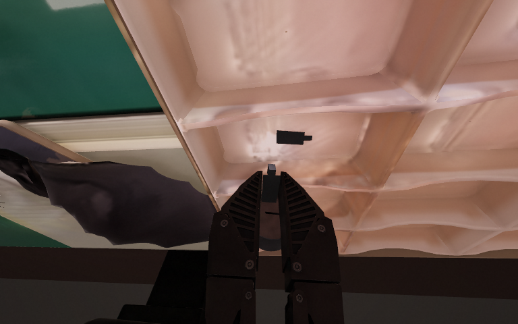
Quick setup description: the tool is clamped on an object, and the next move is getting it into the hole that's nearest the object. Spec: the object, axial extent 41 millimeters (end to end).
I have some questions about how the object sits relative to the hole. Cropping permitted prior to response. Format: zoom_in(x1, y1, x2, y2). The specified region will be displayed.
zoom_in(210, 140, 310, 240)
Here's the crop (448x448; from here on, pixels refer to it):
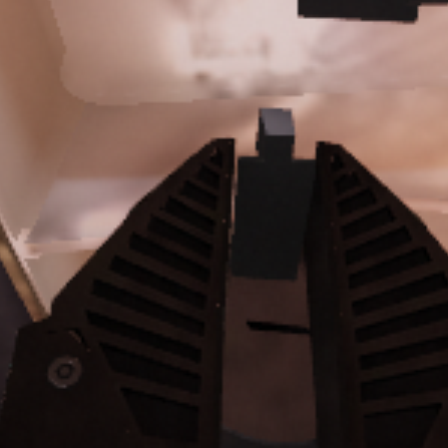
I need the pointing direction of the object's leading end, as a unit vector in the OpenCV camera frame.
[-0.05, 0.84, 0.53]
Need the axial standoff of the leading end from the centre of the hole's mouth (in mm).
24.4 mm
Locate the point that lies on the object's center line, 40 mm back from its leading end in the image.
[280, 118]
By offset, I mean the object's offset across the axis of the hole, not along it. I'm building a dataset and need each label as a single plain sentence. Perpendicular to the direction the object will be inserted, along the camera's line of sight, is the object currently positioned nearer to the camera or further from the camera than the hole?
It is positioned nearer to the camera.
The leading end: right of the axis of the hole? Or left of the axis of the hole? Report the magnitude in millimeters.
left, 5.0 mm
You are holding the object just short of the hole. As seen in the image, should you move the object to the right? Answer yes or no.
Yes
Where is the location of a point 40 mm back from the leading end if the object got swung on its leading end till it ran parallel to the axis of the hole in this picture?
[280, 148]
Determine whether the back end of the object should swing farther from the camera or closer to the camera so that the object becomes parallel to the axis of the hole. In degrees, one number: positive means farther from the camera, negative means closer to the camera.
-11
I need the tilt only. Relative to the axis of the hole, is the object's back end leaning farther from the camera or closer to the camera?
farther
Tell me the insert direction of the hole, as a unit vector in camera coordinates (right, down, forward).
[-0.04, 0.72, 0.69]
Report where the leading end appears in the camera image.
[262, 280]
